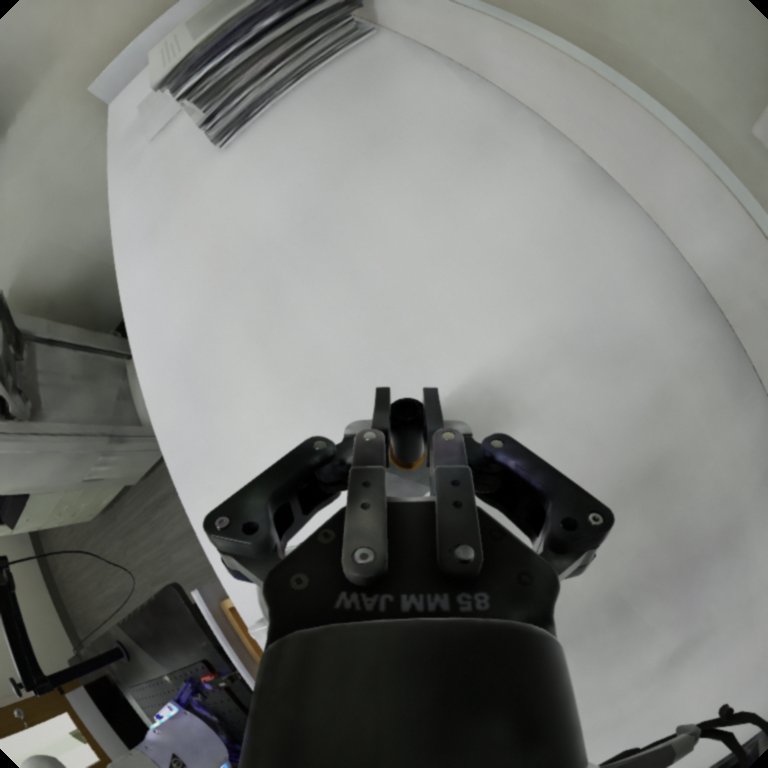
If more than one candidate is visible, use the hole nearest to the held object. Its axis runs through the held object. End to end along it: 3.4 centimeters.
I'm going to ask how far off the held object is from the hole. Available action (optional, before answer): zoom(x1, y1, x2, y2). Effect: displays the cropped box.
zoom(350, 390, 470, 510)
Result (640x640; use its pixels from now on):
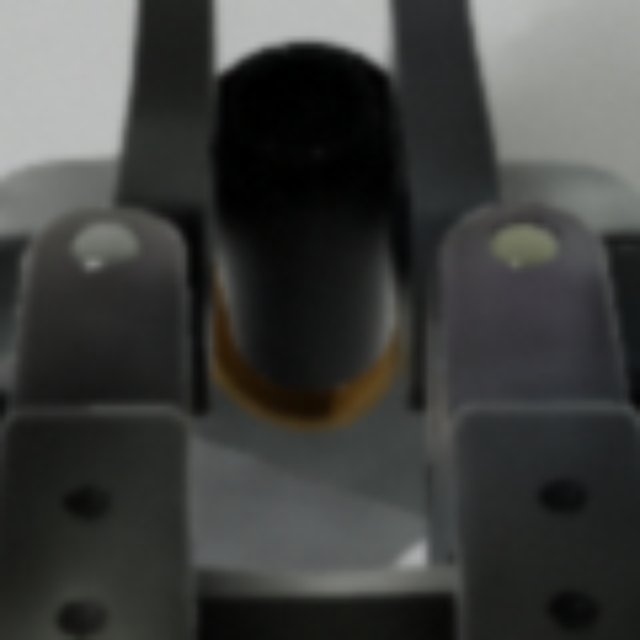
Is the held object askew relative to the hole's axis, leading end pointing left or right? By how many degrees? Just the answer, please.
19 degrees right
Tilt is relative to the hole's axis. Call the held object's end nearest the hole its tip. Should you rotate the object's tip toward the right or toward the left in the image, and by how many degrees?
Toward the left, 19°
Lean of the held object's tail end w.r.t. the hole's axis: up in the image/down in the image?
Up
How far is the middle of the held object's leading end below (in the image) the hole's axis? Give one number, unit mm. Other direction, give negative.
+7.4
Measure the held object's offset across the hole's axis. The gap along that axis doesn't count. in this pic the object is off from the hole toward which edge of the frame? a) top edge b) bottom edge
b
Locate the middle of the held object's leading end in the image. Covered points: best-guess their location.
(312, 325)
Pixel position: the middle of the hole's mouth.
(300, 325)
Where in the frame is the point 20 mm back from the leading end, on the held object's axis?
(307, 200)
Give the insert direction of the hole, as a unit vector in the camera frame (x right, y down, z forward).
[-0.26, 0.54, 0.80]
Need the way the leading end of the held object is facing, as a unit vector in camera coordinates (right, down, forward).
[0.08, 0.73, 0.68]
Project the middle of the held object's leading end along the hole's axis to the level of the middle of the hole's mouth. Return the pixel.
(263, 384)
